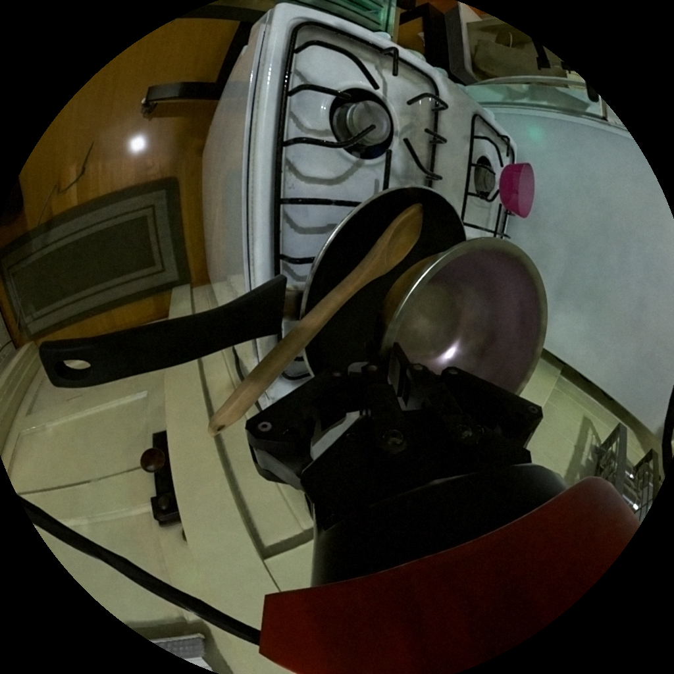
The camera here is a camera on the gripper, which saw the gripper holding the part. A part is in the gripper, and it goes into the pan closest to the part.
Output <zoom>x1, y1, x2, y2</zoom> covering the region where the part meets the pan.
<zoom>240, 60, 580, 400</zoom>
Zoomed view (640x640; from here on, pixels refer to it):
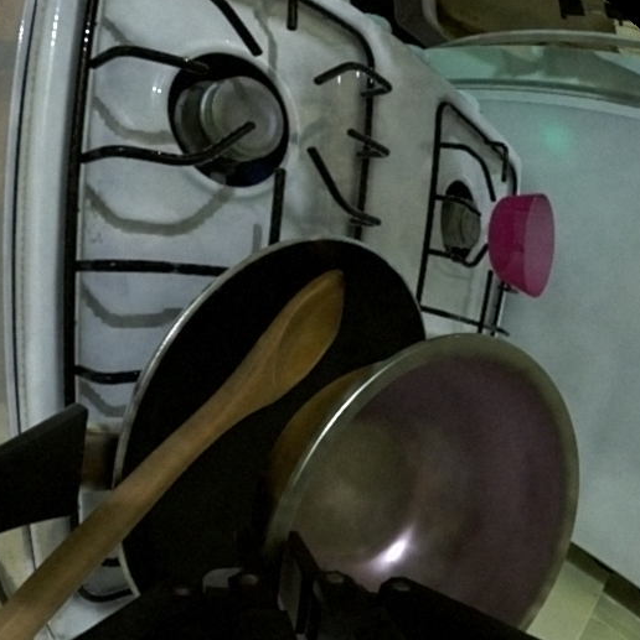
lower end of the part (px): (354, 492)
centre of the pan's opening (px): (315, 460)
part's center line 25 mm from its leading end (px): (378, 506)
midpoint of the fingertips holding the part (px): (264, 555)
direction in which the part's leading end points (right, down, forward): [-0.18, -0.35, 0.92]
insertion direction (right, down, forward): [-0.54, -0.48, 0.70]
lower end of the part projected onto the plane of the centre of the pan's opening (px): (311, 467)
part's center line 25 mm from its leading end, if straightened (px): (388, 513)
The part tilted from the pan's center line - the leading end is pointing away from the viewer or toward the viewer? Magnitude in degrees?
25° away
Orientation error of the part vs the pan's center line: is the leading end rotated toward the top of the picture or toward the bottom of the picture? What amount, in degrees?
0°
